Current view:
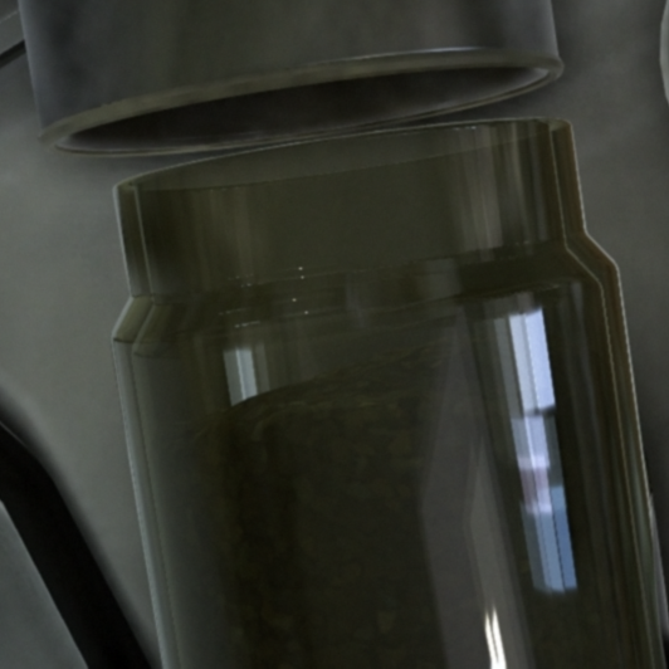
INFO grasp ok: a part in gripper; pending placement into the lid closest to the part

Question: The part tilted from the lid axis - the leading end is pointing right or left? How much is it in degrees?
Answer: 0°
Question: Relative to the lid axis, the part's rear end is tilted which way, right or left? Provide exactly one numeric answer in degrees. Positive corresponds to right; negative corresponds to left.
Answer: 0
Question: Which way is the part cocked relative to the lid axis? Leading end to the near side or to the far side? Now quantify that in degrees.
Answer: 1° to the far side
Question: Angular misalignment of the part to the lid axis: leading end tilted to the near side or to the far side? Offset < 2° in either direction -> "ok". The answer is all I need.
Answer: ok
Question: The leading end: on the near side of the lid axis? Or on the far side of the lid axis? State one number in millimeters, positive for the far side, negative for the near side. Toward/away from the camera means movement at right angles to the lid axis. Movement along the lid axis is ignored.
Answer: 0.1
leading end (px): [341, 155]
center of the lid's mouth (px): [301, 114]
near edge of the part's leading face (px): [342, 132]
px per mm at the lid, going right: 11.3
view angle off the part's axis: 85°
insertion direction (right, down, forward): [-0.15, -0.99, -0.07]
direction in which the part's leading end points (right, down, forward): [-0.15, -0.99, -0.06]
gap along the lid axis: 4.1 mm
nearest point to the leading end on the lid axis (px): [308, 160]
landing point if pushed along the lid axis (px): [334, 109]
